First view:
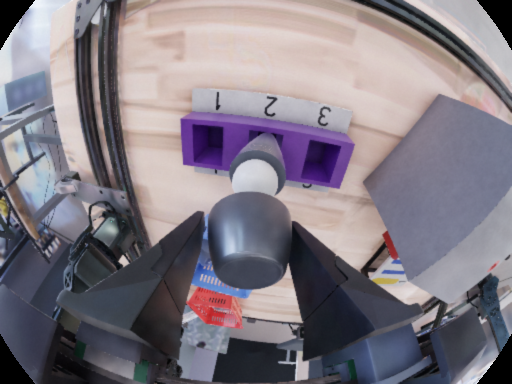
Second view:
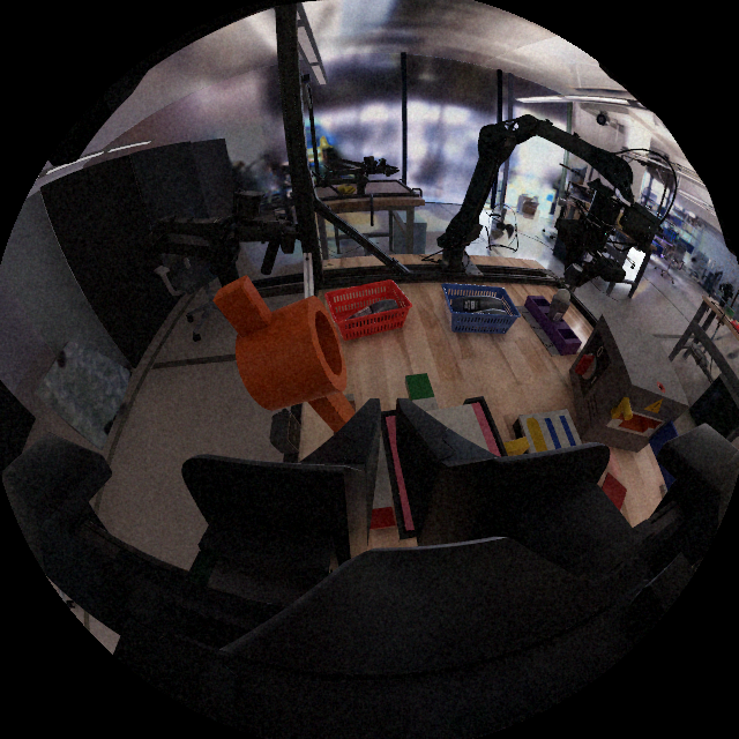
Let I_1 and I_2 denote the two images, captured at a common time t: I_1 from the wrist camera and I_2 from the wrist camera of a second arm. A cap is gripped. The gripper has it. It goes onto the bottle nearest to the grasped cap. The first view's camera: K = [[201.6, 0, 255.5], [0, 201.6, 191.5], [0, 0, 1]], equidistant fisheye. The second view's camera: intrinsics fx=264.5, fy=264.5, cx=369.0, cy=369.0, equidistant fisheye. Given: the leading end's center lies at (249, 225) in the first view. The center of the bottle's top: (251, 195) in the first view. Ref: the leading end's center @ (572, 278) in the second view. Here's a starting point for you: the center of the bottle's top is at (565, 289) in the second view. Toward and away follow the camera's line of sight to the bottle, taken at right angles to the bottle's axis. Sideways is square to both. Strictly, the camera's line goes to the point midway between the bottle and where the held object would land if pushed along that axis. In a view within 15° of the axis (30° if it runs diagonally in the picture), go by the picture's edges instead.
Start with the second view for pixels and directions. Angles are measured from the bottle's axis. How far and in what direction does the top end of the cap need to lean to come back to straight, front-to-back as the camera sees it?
5.4° away from the camera

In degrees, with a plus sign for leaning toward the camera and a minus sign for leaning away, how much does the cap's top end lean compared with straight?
+5.4°

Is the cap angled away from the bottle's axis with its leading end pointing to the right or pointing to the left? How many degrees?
left, 6.9 degrees
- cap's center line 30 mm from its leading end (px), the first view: (250, 272)
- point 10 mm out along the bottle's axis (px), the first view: (249, 204)
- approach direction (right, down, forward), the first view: [0.12, -0.57, 0.81]
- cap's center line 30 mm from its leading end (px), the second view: (578, 268)
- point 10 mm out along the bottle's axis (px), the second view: (567, 286)
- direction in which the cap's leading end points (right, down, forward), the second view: [0.02, 0.55, 0.84]
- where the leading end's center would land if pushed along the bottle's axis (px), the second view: (567, 290)
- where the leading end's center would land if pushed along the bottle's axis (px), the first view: (256, 192)

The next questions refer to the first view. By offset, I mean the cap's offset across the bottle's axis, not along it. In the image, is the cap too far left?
No

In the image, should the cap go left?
Yes

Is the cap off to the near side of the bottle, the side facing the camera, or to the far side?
near

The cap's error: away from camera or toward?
Toward the camera.
